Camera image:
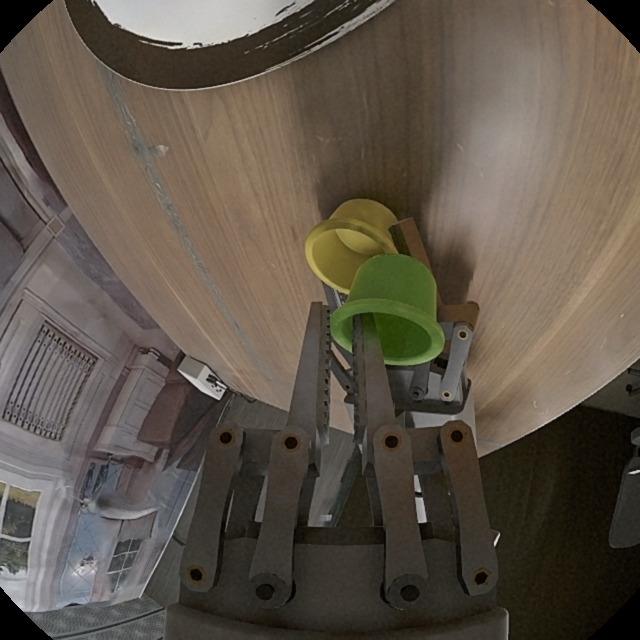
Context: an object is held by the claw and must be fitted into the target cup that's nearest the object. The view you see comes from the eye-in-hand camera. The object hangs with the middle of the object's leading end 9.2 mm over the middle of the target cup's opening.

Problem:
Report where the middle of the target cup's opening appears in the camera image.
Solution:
(349, 263)

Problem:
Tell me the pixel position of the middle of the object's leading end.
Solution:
(396, 279)

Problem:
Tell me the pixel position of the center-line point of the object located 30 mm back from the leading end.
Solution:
(386, 331)

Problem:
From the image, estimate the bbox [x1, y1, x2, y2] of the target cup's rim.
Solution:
[312, 229, 390, 291]

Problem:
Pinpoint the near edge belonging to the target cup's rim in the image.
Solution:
(358, 232)

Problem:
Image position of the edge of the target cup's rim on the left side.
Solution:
(311, 249)

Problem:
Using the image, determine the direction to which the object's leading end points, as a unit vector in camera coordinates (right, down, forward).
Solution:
[0.28, -0.83, 0.48]

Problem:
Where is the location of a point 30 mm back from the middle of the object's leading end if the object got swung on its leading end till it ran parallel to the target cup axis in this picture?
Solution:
(381, 328)

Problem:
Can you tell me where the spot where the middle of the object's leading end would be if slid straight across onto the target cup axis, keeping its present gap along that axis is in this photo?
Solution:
(344, 274)

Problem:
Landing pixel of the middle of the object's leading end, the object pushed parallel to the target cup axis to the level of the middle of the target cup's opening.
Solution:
(399, 267)

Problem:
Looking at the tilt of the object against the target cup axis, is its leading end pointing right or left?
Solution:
Left

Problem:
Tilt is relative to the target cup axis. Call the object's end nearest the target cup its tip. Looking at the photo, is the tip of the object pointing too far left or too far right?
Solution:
It's pointing too far left.

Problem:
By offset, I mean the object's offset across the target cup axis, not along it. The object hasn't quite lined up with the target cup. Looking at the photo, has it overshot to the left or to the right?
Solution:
It has overshot to the right.

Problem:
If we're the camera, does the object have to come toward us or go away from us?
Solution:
away from us

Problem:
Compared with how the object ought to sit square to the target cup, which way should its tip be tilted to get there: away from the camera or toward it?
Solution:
Away from the camera

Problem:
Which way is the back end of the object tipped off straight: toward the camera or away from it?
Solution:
The back end is tipped away from the camera.
